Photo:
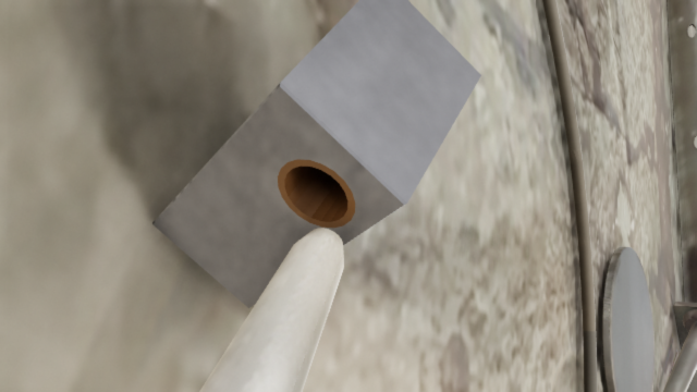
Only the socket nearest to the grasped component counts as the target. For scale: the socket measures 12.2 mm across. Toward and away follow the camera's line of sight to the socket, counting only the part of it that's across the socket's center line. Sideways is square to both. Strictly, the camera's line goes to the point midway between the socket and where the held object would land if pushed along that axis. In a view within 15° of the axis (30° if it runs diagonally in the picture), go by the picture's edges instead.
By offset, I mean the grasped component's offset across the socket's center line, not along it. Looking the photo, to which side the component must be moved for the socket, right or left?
Left
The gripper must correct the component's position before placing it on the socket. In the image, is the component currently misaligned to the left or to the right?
To the right
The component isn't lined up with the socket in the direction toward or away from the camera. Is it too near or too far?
Too far
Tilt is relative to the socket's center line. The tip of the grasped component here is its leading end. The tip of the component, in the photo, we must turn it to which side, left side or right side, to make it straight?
right
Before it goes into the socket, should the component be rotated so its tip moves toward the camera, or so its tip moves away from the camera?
It should be rotated so its tip moves toward the camera.
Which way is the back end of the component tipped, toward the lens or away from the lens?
Toward the lens
